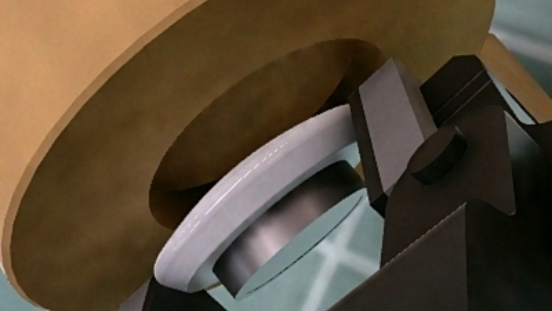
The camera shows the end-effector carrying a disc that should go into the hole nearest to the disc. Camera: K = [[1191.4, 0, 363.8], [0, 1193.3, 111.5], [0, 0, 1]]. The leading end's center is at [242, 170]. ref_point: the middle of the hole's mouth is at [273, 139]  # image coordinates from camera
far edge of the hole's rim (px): [303, 185]
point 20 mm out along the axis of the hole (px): [373, 276]
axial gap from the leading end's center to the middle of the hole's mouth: 1 mm
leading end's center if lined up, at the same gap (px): [279, 147]
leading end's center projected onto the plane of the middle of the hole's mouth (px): [236, 162]
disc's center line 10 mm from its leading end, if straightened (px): [291, 238]

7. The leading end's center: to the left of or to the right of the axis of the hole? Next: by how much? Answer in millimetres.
5 mm left

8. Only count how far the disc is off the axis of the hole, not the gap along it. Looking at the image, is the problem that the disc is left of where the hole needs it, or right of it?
It's left of it.

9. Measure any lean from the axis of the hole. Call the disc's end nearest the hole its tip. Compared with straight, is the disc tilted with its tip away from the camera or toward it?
It's tilted with its tip toward the camera.

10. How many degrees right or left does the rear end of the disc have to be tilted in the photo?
4° left.
